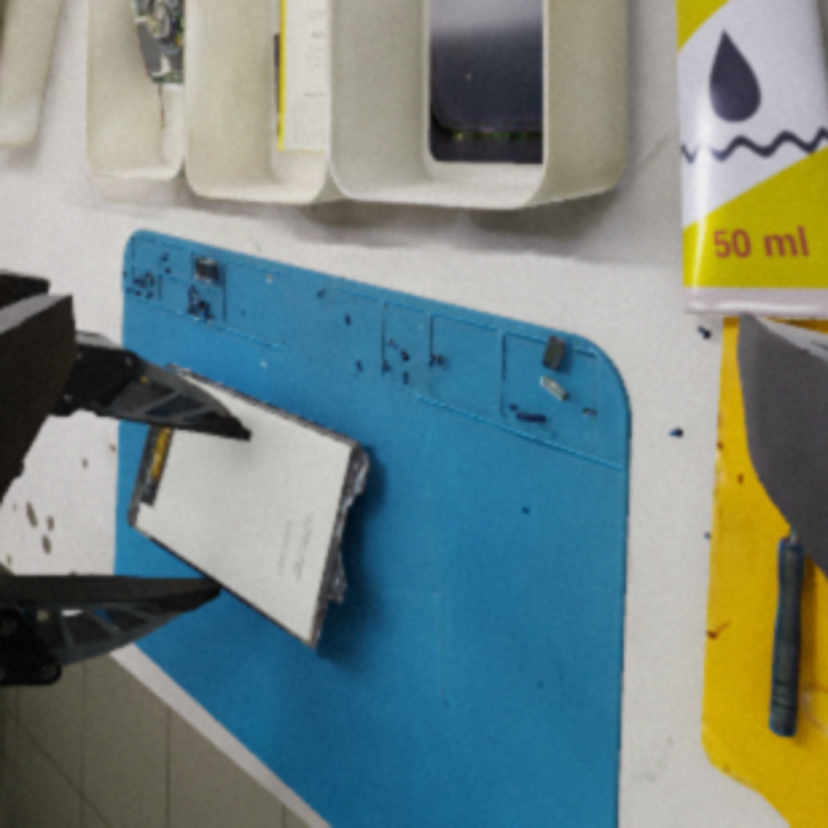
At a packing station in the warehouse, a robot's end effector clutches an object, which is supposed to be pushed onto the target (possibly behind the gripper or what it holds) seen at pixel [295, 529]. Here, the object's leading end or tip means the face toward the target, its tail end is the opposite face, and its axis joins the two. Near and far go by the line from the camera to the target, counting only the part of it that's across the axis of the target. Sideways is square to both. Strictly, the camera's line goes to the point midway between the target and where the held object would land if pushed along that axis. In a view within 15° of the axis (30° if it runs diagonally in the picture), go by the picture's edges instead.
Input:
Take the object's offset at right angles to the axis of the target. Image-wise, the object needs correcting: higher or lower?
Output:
Lower
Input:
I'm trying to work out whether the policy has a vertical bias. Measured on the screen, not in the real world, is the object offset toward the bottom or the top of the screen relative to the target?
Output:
Top
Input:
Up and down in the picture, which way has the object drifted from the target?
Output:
Up
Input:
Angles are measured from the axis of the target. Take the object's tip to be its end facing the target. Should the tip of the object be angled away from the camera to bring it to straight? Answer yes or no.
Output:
no
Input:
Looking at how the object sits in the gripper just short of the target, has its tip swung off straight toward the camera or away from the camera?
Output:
Its tip has swung 8° away from the camera.
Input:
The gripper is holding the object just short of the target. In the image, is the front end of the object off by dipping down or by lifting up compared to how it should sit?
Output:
down
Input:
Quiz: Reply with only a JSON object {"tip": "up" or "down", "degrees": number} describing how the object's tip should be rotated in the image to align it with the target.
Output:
{"tip": "up", "degrees": 13}
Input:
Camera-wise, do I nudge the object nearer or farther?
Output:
nearer
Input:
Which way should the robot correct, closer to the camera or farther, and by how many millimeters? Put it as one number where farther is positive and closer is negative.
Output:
-18 mm
